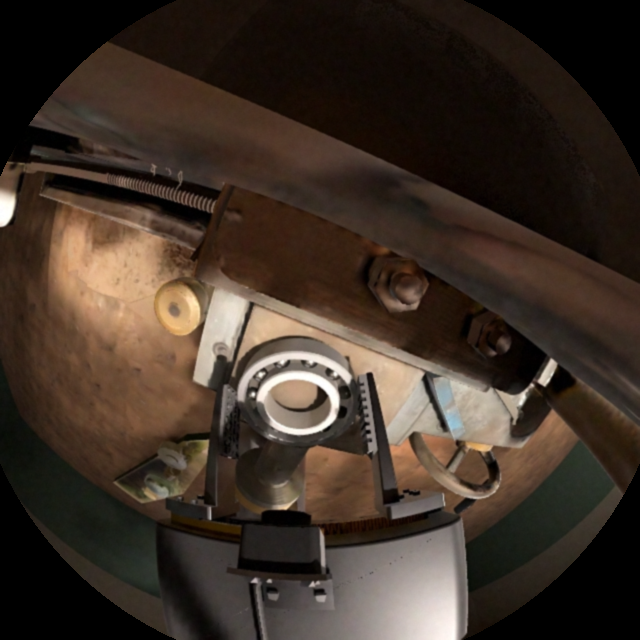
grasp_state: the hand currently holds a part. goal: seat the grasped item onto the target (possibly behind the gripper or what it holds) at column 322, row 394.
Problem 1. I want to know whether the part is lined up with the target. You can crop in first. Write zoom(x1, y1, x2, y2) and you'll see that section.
zoom(100, 220, 470, 590)
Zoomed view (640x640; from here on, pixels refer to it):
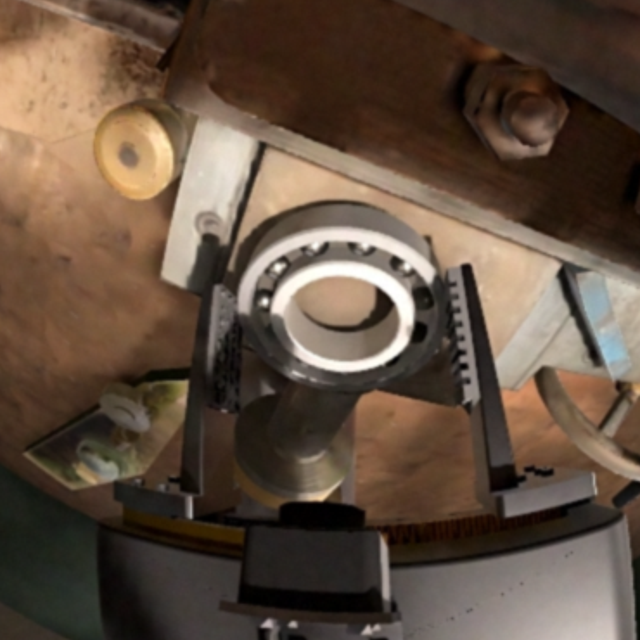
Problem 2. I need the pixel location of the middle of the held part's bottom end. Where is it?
(344, 293)
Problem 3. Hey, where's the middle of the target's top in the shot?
(384, 301)
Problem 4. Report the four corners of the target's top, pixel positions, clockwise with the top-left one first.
(273, 121), (576, 245), (458, 409), (207, 335)
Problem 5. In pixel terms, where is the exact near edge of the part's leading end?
(342, 203)
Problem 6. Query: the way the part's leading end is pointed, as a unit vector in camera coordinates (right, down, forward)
[-0.03, -0.34, 0.94]
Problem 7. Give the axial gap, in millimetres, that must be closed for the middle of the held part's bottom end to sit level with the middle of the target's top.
4.7 mm
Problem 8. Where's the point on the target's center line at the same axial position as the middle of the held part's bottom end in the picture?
(385, 308)
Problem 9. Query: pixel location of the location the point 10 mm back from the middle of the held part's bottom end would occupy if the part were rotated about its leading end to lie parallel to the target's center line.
(343, 309)
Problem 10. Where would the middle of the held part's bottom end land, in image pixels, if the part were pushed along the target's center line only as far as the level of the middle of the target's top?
(345, 285)
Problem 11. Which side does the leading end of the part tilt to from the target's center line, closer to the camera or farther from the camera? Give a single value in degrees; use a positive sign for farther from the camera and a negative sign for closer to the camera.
-1
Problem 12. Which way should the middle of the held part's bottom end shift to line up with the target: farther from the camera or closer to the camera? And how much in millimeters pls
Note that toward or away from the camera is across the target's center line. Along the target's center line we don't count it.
7.0 mm farther
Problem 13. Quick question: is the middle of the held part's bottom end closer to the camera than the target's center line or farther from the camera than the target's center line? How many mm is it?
7.0 mm closer
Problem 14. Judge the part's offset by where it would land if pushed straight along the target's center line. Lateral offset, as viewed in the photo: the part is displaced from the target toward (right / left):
Left
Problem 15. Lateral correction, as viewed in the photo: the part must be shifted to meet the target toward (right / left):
Right
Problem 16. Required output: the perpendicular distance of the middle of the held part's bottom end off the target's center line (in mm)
16.2
